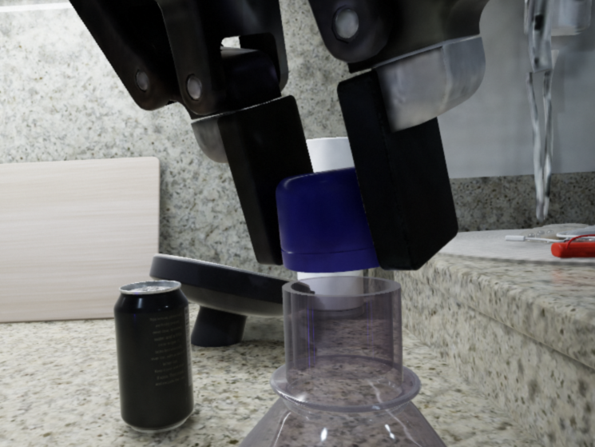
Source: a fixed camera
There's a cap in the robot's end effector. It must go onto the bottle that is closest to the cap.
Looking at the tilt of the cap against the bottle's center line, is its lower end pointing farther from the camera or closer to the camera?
farther

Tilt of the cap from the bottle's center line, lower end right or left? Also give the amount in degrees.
right, 5°

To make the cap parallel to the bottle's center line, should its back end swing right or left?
right

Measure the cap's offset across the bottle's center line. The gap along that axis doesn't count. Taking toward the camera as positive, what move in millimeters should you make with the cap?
5 mm
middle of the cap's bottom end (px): [349, 257]
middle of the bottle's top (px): [340, 285]
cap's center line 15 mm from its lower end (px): [340, 191]
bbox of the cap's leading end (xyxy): [283, 244, 418, 273]
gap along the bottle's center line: 5 mm
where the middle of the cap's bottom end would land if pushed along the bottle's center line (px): [349, 280]
